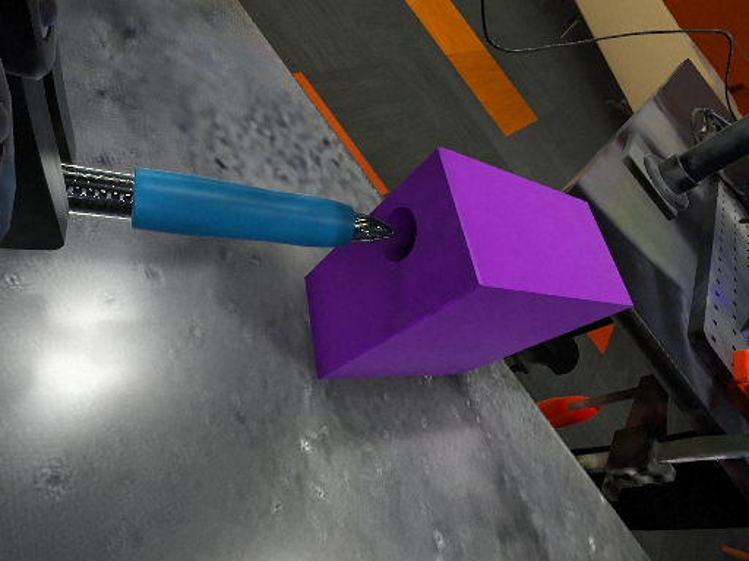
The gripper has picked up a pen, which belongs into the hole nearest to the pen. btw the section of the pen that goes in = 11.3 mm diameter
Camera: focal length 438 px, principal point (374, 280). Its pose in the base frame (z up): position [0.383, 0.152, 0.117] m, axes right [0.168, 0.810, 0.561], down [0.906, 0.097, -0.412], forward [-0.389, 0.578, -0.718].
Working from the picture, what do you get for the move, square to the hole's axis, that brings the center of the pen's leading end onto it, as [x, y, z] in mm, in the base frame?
[0.4, 0.0, 0.1]
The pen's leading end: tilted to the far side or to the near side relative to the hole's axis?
Near side
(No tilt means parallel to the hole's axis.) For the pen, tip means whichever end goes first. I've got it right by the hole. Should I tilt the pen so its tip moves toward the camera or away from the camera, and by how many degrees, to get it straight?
Tip away from the camera, 4°
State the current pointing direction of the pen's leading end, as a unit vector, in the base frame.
[-0.01, 1.00, 0.09]
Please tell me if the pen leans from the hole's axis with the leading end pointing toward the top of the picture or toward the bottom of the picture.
Up
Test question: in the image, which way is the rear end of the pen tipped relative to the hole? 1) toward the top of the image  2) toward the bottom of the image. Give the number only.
2
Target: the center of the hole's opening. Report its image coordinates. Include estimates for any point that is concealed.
(398, 234)
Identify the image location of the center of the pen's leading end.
(390, 232)
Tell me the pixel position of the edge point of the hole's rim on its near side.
(415, 238)
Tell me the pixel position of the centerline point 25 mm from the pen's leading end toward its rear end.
(291, 219)
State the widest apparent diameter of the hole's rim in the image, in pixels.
56
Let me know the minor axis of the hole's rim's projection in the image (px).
34
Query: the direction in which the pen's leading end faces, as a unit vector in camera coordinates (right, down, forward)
[0.86, 0.05, 0.51]
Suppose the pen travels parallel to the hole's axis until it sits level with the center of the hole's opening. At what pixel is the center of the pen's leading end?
(397, 233)
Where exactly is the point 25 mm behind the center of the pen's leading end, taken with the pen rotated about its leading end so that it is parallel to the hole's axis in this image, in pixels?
(295, 212)
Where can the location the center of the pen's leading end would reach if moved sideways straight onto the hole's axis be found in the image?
(391, 233)
